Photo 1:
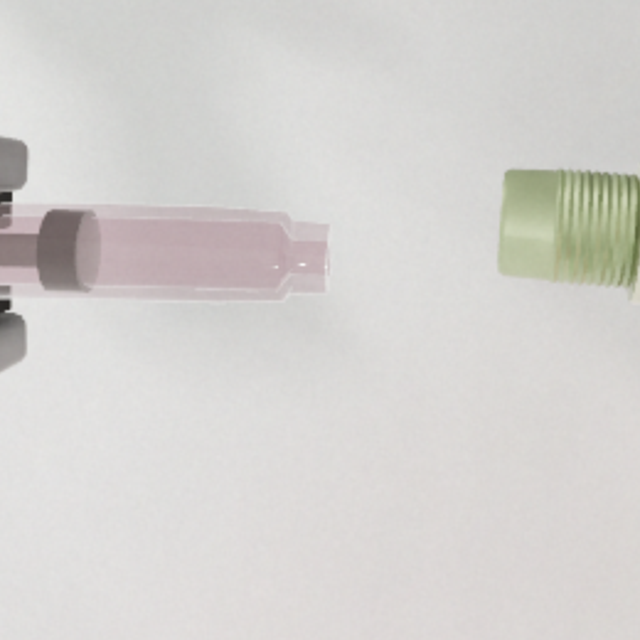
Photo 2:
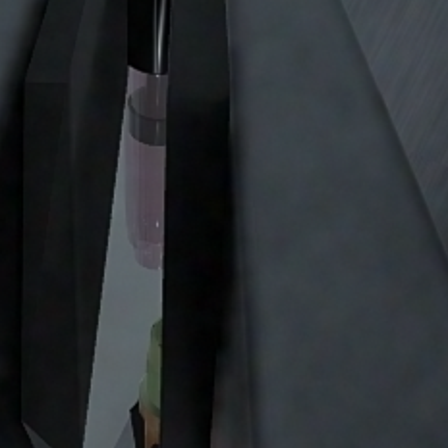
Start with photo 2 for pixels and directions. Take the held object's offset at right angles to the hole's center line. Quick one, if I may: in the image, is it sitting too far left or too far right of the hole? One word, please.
left

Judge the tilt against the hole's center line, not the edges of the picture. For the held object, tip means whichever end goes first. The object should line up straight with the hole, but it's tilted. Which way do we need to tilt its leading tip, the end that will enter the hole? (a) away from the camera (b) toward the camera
b

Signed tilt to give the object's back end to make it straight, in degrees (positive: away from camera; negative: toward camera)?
+6°

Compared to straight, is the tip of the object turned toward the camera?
No
